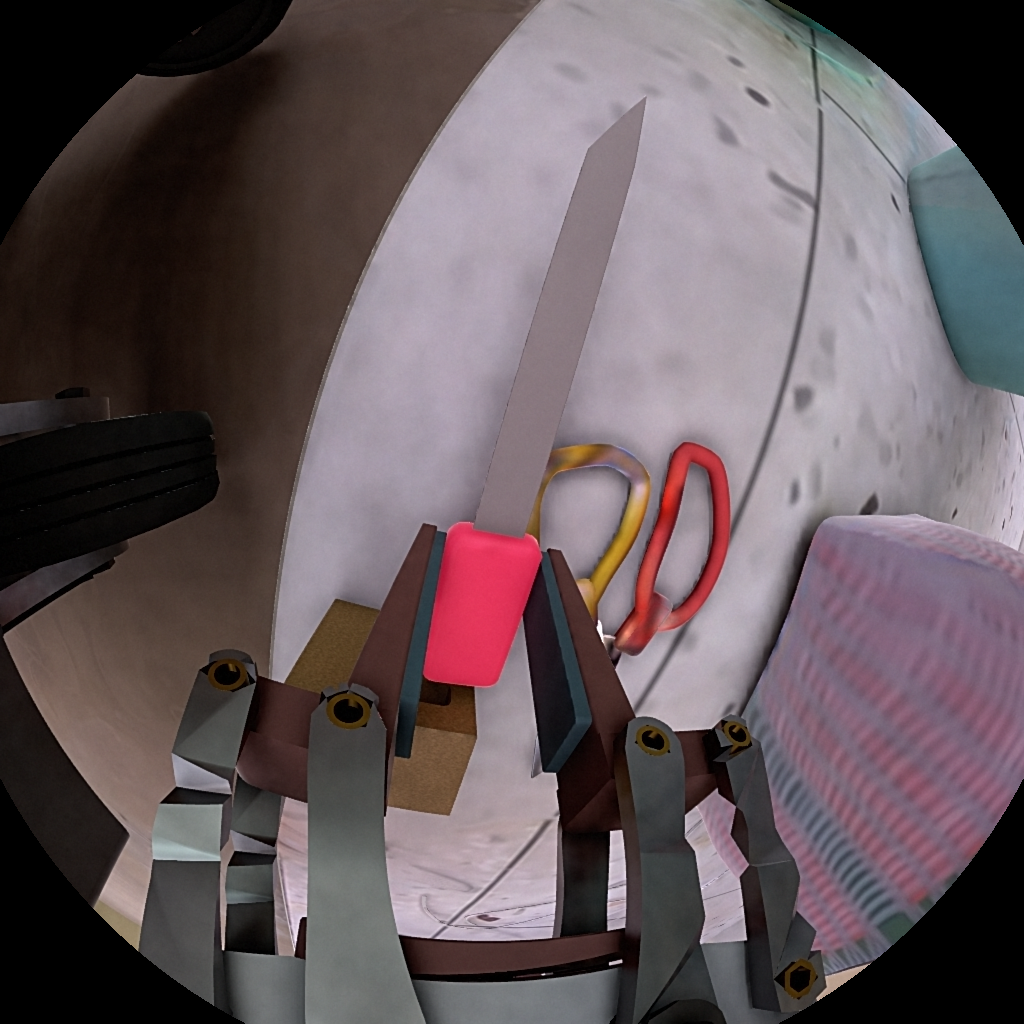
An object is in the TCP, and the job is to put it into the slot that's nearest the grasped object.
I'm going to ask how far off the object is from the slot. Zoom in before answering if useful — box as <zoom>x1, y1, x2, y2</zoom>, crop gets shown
<zoom>170, 470, 610, 910</zoom>
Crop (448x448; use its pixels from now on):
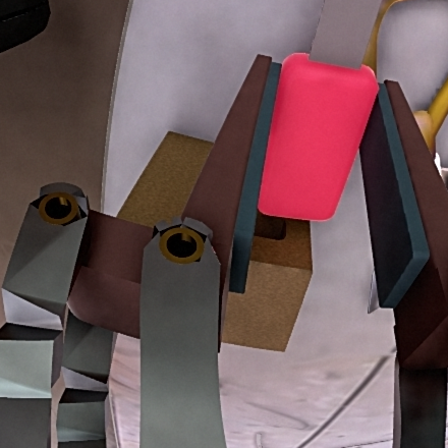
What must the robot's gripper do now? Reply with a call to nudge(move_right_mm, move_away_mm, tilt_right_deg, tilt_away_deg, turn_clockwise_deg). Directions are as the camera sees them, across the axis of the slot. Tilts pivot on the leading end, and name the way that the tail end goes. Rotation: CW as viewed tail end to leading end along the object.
nudge(-14.9, -4.2, 0, 10, 3)
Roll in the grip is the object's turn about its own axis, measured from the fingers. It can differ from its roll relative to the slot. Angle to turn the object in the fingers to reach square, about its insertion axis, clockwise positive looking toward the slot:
+3°
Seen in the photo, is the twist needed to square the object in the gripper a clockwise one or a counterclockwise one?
It's a clockwise twist.
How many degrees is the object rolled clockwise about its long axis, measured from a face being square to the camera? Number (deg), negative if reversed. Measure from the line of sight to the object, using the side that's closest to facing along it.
-12
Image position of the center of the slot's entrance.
(245, 222)
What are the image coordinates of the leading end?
(293, 209)
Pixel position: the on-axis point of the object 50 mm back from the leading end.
(327, 89)
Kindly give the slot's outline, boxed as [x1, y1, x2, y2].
[201, 202, 286, 241]
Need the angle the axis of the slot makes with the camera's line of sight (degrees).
50°
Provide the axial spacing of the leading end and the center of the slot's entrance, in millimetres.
7.4 mm
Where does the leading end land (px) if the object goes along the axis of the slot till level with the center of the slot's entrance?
(289, 225)
